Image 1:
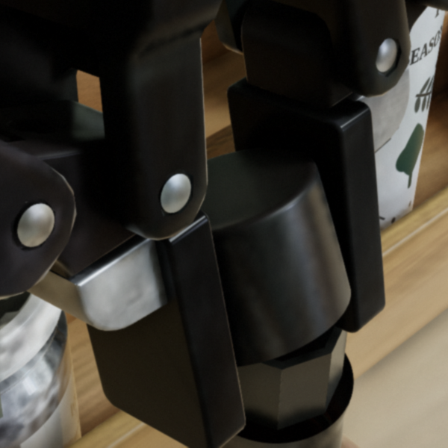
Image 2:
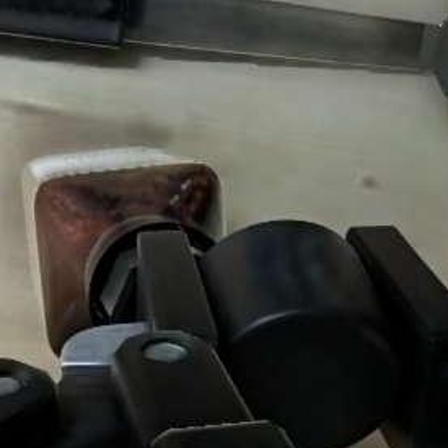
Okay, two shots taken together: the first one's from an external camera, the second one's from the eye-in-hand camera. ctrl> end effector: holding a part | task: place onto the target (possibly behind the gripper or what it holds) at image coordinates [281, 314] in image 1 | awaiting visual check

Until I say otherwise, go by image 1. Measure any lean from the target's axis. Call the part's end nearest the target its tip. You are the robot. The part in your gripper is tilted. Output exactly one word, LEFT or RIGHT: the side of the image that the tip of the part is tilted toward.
RIGHT
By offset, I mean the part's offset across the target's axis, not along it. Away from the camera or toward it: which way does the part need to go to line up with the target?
away
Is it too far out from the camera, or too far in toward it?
Too far in toward the camera, 12.5 mm.
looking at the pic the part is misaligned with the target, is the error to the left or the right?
to the left
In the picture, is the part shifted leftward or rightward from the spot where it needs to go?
It's shifted leftward.
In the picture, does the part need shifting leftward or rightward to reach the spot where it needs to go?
It needs shifting rightward.
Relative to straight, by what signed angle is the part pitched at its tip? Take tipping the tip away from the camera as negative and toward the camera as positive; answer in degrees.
+20°
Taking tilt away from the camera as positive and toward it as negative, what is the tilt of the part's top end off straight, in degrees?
+20°
